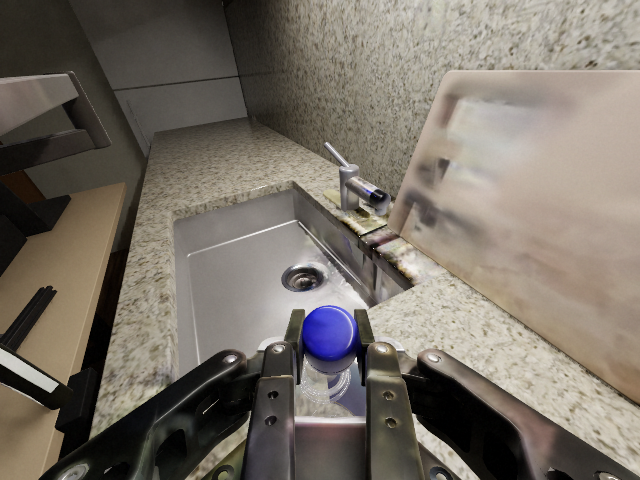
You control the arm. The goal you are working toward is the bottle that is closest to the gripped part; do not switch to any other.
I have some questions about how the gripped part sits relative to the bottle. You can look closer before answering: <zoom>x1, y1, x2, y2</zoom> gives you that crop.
<zoom>260, 280, 380, 400</zoom>
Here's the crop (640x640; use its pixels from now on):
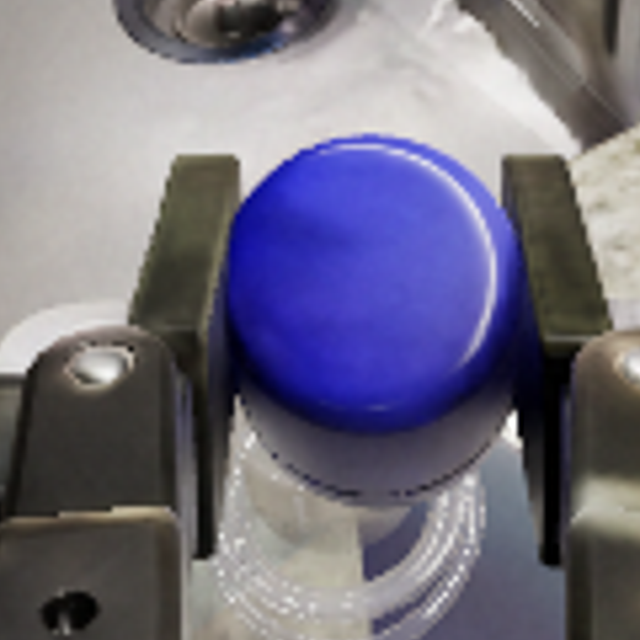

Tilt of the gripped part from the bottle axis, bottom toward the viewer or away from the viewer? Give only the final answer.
away

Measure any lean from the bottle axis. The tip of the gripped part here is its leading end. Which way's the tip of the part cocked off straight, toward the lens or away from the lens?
Away

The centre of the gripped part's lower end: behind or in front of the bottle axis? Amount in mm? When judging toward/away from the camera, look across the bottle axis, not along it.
in front, 2 mm

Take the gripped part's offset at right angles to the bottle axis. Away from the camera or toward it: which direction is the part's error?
Toward the camera.
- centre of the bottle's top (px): (323, 387)
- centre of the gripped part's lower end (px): (376, 356)
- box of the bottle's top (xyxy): [212, 288, 435, 500]
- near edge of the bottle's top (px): (334, 499)
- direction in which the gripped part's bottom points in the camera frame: [0.07, 0.70, 0.71]
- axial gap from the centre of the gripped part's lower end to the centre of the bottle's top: 9 mm
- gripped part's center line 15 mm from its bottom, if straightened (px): (368, 273)
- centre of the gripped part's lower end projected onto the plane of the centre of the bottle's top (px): (381, 399)
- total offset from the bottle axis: 7 mm
